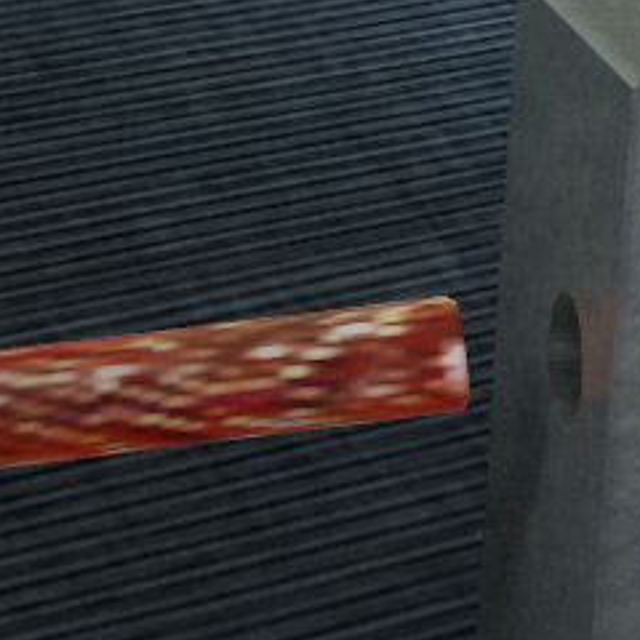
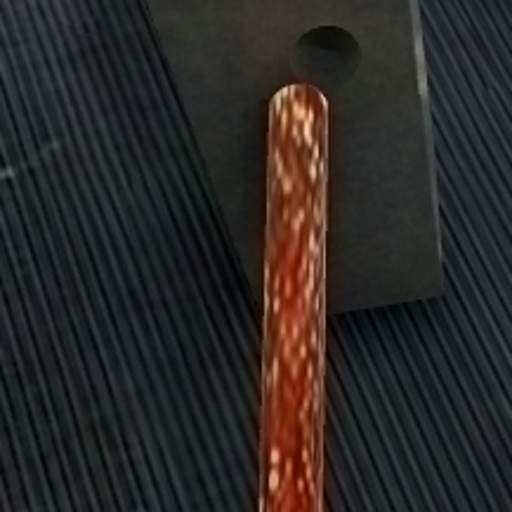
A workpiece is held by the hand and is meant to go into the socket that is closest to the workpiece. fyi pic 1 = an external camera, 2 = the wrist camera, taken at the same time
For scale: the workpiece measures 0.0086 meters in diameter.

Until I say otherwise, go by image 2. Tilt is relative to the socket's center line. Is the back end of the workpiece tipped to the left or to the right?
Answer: left

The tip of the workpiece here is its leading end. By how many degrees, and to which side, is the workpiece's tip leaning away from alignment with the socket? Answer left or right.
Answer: 1.5 degrees, right

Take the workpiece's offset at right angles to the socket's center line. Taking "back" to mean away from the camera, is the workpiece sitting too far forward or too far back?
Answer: too far back

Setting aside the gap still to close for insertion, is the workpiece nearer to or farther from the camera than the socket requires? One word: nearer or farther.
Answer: farther

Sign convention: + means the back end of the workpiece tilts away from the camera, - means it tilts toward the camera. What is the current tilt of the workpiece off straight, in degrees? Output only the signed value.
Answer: +7.9

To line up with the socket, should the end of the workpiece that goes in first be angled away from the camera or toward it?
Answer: away

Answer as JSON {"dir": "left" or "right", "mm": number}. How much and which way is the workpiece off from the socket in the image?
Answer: {"dir": "left", "mm": 4.1}
